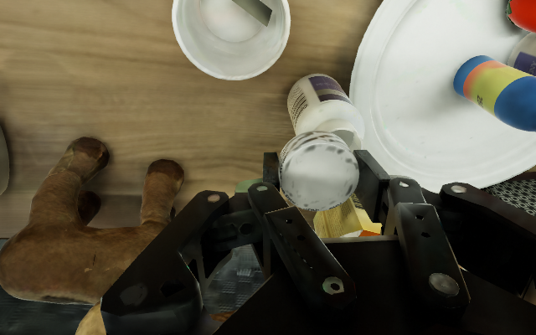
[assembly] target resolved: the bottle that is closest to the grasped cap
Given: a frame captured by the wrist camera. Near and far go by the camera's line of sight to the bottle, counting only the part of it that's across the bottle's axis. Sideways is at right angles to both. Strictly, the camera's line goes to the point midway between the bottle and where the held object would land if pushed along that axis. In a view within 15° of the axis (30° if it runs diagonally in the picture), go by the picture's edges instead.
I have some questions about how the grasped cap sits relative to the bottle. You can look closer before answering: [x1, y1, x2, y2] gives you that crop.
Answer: [190, 20, 410, 240]
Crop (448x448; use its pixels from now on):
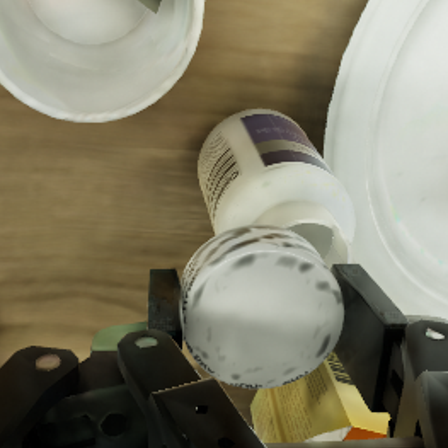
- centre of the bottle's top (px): (302,264)
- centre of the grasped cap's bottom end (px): (252,292)
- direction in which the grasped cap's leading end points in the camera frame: [-0.02, -0.43, 0.90]
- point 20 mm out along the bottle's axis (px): (319,301)
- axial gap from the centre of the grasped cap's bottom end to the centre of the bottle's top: 27.2 mm
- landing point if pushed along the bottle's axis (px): (235,242)
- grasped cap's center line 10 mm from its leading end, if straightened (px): (260,313)
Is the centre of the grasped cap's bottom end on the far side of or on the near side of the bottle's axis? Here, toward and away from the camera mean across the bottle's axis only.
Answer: near side
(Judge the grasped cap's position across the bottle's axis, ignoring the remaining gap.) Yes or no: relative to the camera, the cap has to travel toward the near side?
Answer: No
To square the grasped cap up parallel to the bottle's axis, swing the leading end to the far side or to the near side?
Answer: near side
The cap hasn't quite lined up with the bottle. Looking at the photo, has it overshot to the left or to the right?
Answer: It has overshot to the left.
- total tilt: 9 degrees
